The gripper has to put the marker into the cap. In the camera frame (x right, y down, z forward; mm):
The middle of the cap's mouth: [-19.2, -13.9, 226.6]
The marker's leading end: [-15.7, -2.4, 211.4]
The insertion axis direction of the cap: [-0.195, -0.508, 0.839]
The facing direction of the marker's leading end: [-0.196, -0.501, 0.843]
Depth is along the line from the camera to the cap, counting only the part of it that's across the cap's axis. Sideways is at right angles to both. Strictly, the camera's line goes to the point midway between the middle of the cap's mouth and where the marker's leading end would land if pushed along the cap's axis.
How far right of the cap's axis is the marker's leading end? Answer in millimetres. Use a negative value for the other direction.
-1
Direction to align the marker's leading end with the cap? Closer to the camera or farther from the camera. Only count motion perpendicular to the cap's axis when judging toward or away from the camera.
Closer
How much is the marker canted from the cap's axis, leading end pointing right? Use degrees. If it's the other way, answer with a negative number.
-0.1
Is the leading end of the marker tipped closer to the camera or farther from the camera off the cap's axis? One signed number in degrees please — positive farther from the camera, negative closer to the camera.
+0.4
